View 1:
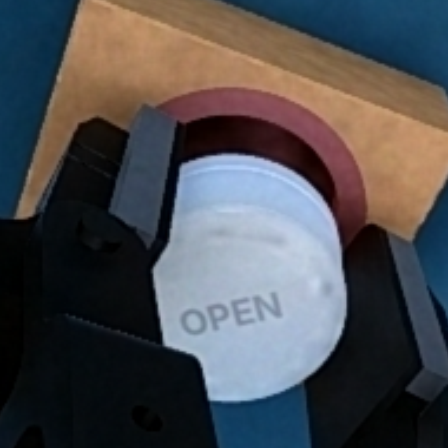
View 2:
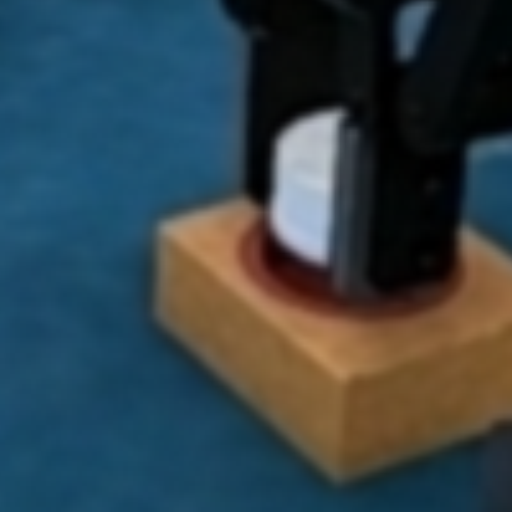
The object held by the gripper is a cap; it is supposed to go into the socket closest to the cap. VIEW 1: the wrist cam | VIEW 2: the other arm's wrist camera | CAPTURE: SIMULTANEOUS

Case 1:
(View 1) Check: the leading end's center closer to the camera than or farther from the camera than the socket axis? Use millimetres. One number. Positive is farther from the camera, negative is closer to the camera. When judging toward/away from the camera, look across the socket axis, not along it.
3.1
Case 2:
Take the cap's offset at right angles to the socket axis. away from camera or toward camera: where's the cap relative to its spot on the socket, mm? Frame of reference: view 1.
away from camera, 3.1 mm
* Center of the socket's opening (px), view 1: [230, 217]
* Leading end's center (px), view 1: [230, 253]
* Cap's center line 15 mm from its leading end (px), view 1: [230, 306]
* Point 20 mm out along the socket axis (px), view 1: [227, 284]
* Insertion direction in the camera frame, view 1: [0.03, -0.52, 0.85]
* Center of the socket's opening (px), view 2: [350, 257]
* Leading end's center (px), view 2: [360, 224]
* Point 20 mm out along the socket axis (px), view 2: [356, 168]
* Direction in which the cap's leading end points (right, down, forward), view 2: [0.07, 0.90, 0.43]
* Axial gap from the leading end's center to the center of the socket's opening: 6.0 mm
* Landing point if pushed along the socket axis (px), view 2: [358, 250]
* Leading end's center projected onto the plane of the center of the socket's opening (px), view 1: [231, 234]
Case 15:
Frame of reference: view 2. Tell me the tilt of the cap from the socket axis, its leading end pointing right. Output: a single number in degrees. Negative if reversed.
1
